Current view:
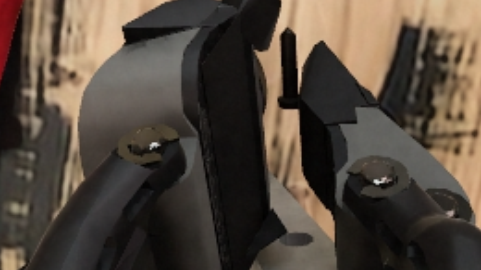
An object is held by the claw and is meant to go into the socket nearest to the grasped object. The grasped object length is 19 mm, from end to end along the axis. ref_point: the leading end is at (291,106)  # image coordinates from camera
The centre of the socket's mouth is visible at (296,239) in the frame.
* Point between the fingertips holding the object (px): (290,75)
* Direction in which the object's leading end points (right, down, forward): [0.07, 0.97, 0.24]
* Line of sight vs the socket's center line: 67 degrees
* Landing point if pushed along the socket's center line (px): (299,239)
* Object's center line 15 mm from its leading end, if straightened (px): (288,42)
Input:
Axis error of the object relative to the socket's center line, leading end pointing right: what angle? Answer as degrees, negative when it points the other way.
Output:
0
